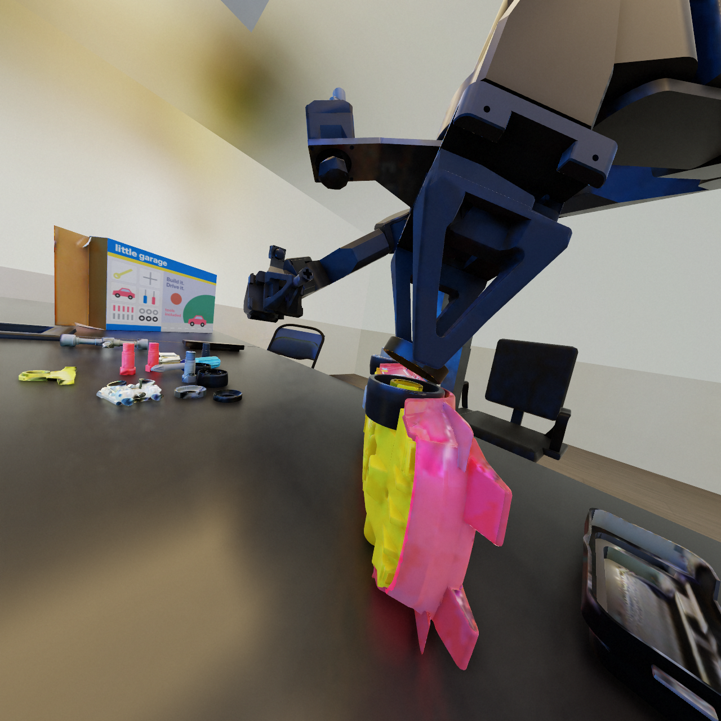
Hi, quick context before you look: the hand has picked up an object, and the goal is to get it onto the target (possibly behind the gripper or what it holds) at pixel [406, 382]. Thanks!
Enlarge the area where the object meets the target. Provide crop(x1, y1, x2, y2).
crop(360, 320, 470, 430)
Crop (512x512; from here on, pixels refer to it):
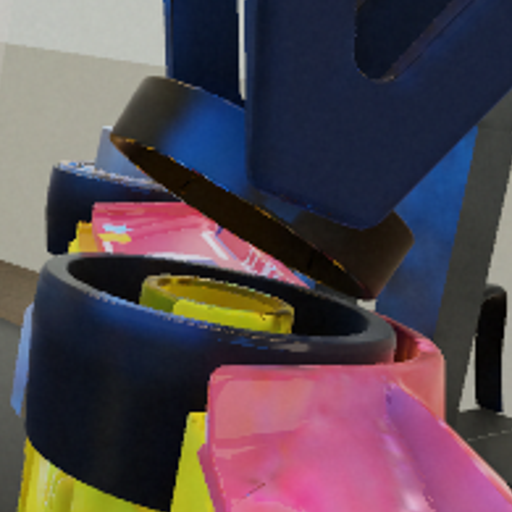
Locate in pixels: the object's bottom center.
[235, 218]
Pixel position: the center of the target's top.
[218, 293]
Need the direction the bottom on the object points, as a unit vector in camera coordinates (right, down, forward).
[-0.55, 0.84, -0.02]
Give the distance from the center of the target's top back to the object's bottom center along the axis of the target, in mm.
11.1 mm
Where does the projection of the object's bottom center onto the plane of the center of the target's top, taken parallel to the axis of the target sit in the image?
[219, 302]
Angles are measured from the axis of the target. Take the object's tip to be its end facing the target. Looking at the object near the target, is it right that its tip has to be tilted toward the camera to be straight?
No
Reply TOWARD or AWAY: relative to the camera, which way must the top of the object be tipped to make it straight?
TOWARD
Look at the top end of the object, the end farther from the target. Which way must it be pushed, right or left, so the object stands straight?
Left
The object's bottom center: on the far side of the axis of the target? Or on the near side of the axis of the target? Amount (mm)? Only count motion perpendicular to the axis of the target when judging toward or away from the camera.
Near side, 6.1 mm
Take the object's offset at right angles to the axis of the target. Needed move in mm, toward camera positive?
-6.1 mm
